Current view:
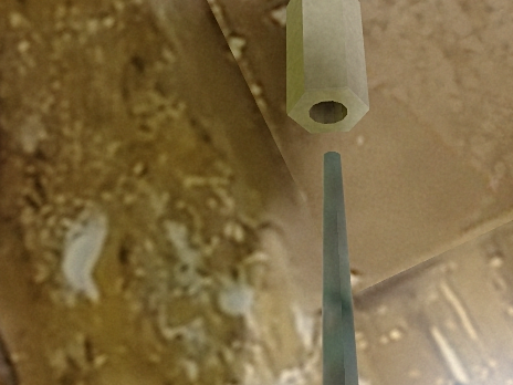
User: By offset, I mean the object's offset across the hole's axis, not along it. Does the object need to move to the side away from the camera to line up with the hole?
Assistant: Yes

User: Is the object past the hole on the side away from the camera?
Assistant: No

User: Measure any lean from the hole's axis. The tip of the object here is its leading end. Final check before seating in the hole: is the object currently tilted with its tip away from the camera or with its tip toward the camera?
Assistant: It is tilted with its tip 2.1° away from the camera.

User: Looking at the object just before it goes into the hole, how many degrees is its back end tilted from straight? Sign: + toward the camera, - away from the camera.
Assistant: +2.1°

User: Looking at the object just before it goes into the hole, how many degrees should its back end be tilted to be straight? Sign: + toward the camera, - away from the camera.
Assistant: -2.1°
